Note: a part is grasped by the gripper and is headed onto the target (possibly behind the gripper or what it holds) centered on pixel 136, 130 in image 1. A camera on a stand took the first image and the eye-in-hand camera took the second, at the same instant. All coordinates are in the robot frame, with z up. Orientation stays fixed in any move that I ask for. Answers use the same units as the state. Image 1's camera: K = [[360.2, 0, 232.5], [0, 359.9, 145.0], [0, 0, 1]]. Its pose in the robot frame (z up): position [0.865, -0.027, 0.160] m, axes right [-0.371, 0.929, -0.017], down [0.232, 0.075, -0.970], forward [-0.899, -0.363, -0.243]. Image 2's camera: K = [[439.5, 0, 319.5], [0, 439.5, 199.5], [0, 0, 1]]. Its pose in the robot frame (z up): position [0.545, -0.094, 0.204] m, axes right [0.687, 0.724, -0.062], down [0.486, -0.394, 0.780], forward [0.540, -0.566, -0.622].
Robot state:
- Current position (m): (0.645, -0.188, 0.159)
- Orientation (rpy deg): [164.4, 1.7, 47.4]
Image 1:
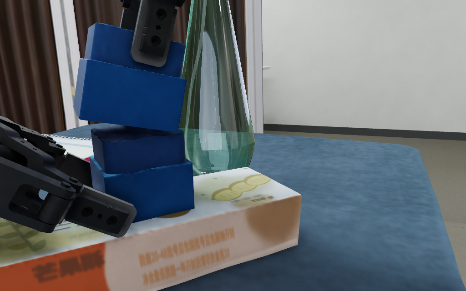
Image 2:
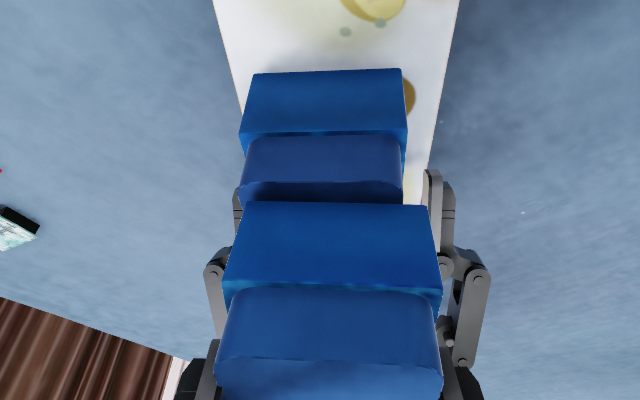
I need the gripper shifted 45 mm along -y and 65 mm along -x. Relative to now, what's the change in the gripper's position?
(-0.065, -0.045, 0.000)
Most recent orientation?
[164.4, 1.7, 47.4]
